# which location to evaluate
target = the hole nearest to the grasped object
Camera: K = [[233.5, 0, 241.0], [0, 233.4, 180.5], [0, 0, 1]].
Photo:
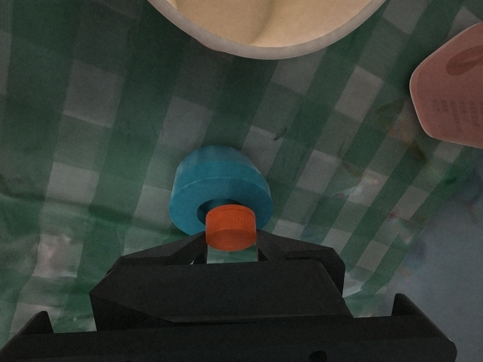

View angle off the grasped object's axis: 59°
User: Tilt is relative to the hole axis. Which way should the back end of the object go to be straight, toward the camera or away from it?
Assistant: Toward the camera, by 5°.
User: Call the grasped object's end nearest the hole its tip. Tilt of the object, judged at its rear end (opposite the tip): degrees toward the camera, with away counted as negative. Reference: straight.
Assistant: -5°
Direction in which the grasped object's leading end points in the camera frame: [-0.05, -0.76, 0.64]
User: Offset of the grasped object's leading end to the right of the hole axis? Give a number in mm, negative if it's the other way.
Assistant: 6.0
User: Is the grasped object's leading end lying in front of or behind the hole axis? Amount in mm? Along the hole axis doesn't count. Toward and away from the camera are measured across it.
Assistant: 0.5 mm in front
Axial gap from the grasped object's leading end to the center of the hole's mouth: 3.7 mm
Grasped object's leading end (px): (230, 218)
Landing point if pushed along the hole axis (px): (230, 214)
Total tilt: 5°
